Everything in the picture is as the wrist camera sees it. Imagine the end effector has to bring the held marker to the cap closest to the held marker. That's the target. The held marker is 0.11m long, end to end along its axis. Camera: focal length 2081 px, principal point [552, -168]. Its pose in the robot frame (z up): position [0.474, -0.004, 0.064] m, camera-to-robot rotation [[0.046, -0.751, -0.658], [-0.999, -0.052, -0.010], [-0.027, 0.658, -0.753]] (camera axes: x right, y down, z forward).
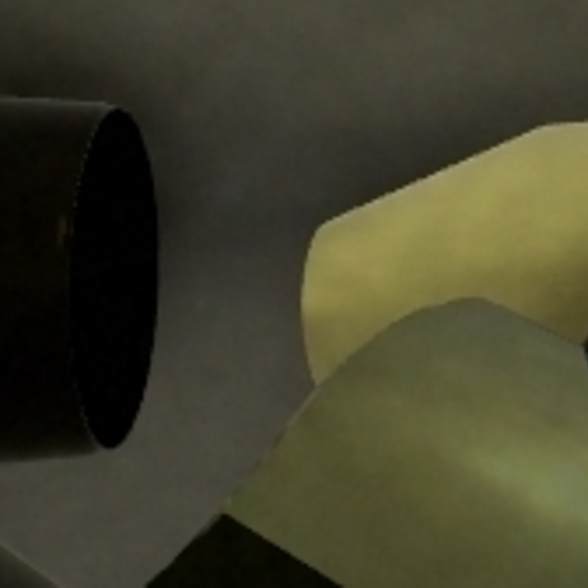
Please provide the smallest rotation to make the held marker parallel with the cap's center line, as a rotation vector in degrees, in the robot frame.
[4, 0, -10]

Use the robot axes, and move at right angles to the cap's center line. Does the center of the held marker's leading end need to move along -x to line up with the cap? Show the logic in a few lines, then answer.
Move down in the image ≈ -1.8 mm, along [-0.59, -0.07, 0.80]
Move farther from the camera ≈ 0.1 mm, along [-0.80, -0.08, -0.60]
x: -1.8 × -0.59 + 0.1 × -0.8 = 1.0 mm
Final answer: No

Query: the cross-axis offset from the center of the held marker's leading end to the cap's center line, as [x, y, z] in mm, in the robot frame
[1.0, 0.1, -1.5]

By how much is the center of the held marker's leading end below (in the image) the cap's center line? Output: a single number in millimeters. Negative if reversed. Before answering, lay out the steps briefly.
Leading end at [336, 315], cap at [109, 276]
Gap along the axis ≈ 9.9 mm
Pushed straight in, it lands at [108, 319]
Its miss has a component of 43.5 px down in the image
Scale that way ≈ 23.64 px/mm
Offset = 43.5 / 23.64 = 1.8 mm
Final answer: 1.8

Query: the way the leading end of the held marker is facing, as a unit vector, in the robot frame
[-0.29, 0.96, -0.06]

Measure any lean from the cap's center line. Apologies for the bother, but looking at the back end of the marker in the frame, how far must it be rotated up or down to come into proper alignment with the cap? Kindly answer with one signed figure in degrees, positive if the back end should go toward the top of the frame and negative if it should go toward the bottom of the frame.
-3°

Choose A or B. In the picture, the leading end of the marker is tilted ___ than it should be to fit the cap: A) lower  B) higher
A

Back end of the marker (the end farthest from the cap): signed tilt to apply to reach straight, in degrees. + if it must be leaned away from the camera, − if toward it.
11°

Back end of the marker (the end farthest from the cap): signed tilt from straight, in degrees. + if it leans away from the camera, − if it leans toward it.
-11°

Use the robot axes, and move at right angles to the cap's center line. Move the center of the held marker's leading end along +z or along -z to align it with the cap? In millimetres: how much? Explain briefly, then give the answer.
Move down in the image ≈ -1.8 mm, along [-0.59, -0.07, 0.80]
Move farther from the camera ≈ 0.1 mm, along [-0.80, -0.08, -0.60]
z: -1.8 × 0.8 + 0.1 × -0.6 = -1.5 mm
Final answer: -z, 1.5 mm

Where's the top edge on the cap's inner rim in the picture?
[114, 108]

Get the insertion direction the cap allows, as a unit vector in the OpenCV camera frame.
[-1.00, 0.03, 0.06]

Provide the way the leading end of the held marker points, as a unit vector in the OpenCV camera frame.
[-0.97, 0.12, 0.23]

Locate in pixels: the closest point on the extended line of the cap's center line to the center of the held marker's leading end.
[336, 271]
